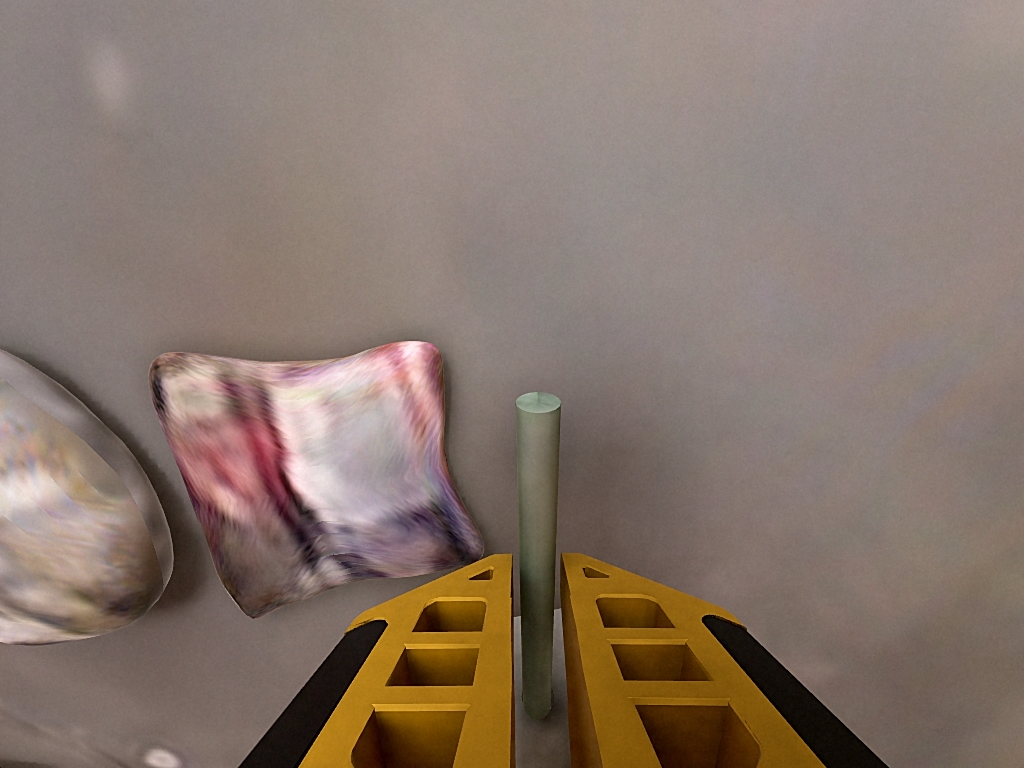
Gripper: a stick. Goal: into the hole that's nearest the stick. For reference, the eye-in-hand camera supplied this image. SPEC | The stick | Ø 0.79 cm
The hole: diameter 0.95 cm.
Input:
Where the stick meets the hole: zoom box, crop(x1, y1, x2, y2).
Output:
crop(450, 608, 610, 768)
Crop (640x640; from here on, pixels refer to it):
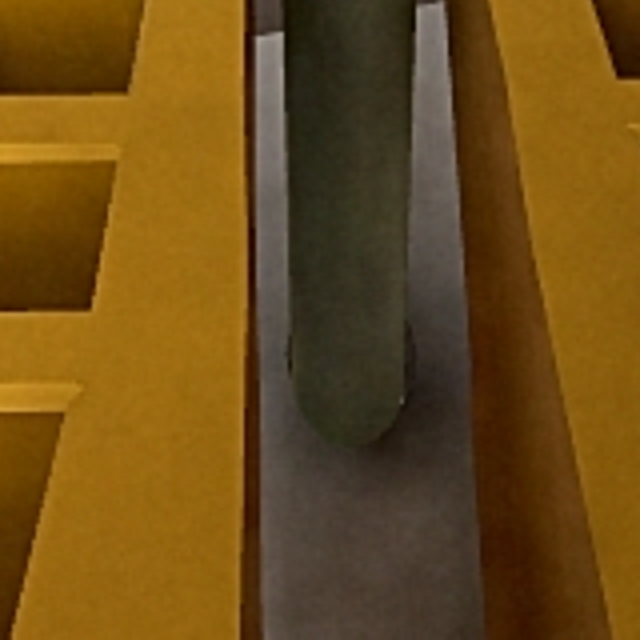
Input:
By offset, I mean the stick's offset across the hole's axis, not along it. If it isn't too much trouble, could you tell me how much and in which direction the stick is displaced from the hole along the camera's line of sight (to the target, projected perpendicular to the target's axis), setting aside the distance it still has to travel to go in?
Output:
3.7 mm toward the camera
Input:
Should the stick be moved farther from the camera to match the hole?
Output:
Yes
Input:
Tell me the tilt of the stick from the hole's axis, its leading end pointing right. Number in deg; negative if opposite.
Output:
-0.8
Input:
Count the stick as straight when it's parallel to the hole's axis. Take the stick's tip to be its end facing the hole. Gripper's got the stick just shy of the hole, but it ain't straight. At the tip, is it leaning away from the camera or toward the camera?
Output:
Away
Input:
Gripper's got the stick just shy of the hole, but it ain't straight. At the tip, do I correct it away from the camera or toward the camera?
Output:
Toward
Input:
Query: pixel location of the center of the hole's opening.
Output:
[351, 352]
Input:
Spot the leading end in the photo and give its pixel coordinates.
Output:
[347, 378]
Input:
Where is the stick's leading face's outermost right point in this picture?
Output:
[404, 380]
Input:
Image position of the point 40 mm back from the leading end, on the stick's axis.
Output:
[349, 11]
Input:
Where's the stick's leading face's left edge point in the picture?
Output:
[291, 376]
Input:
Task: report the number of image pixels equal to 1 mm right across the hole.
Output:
13.5
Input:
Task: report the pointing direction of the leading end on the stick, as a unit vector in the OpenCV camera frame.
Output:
[0.03, 0.91, 0.42]
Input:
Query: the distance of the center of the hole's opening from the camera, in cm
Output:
14.5 cm
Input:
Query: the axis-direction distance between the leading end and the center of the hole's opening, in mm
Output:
3.4 mm
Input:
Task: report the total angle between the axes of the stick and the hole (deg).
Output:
5.7°
